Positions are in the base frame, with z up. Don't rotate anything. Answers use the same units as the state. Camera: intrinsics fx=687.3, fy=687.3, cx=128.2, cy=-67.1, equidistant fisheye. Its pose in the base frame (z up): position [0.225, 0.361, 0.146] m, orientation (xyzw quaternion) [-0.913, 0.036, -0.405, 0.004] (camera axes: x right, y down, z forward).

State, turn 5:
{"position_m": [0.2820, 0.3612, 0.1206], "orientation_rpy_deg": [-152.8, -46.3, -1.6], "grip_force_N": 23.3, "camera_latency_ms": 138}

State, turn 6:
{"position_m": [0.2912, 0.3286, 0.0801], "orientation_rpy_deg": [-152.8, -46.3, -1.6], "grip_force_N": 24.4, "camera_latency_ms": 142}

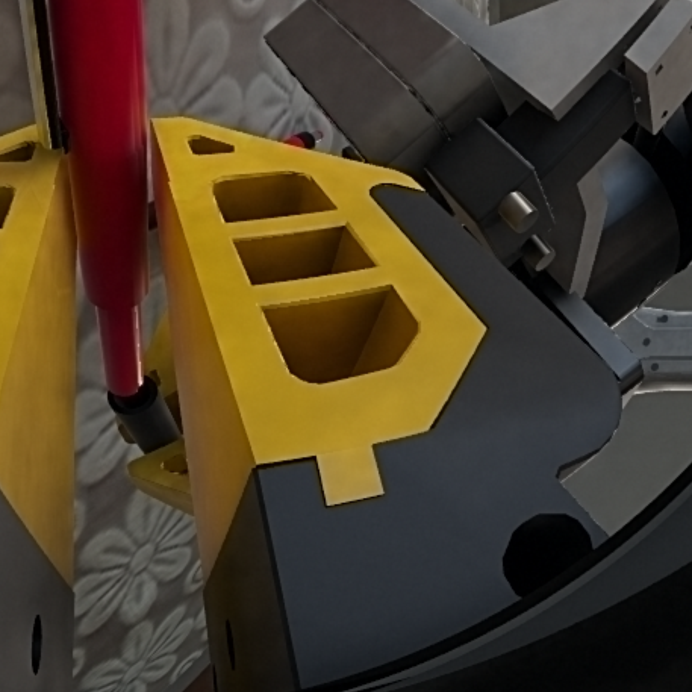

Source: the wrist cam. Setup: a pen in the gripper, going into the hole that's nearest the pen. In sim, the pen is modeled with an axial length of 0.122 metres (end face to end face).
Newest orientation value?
[-152.8, -46.3, -1.6]
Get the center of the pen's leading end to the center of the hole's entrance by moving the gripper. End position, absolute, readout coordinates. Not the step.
[0.2938, 0.3228, 0.0794]
